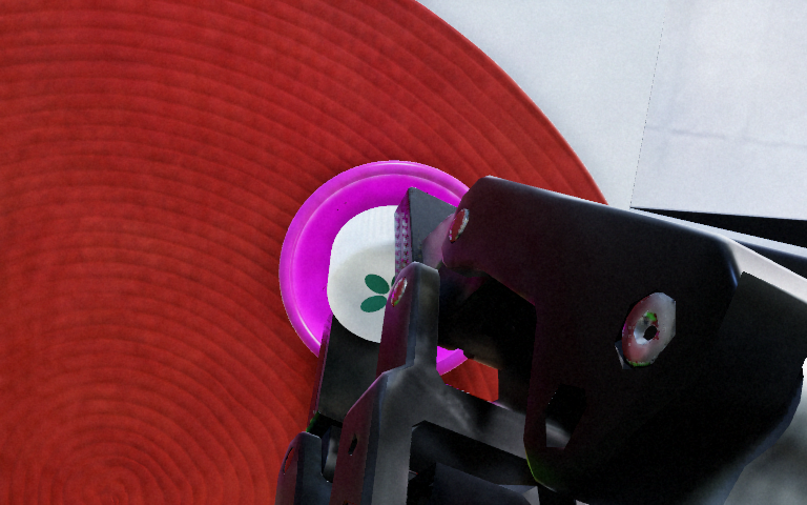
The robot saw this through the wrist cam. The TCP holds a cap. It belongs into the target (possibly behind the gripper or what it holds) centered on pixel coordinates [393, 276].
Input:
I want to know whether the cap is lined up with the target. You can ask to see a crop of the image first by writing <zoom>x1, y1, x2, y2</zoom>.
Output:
<zoom>200, 25, 680, 505</zoom>
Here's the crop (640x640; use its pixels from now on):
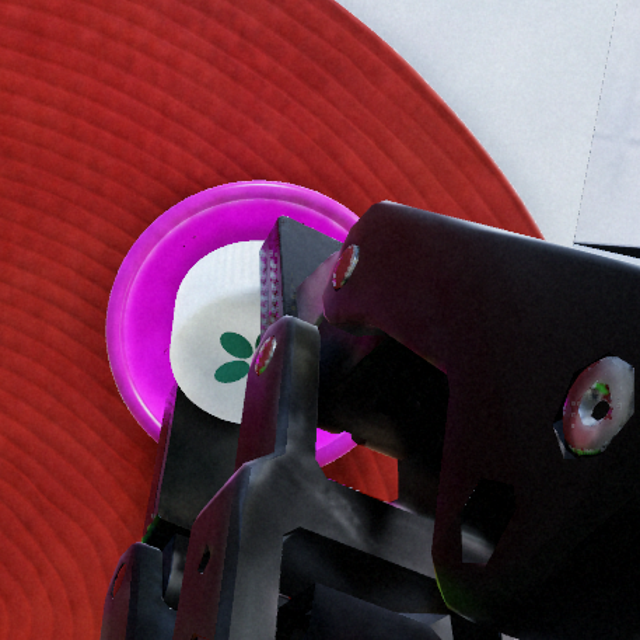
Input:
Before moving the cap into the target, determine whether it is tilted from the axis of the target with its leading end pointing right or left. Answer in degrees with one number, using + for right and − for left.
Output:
-1
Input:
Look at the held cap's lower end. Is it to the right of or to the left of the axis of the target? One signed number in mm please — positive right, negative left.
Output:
-0.4
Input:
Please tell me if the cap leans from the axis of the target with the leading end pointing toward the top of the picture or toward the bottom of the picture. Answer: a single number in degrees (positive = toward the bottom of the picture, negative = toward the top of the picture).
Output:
-24
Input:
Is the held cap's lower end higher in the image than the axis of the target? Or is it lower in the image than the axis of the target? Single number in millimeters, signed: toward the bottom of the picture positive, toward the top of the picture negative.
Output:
-6.3
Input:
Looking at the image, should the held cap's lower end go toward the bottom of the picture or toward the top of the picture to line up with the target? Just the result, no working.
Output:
Down
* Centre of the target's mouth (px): (258, 335)
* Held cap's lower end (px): (256, 309)
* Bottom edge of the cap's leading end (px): (256, 373)
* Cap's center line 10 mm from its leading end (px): (256, 340)
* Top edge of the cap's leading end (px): (256, 238)
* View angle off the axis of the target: 10°
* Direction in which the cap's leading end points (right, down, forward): [-0.02, -0.54, 0.84]
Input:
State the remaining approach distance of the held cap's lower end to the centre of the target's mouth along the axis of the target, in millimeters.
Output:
Hard to tell from nearly end-on: roughly 0 to 15 mm. A look from the side would help.
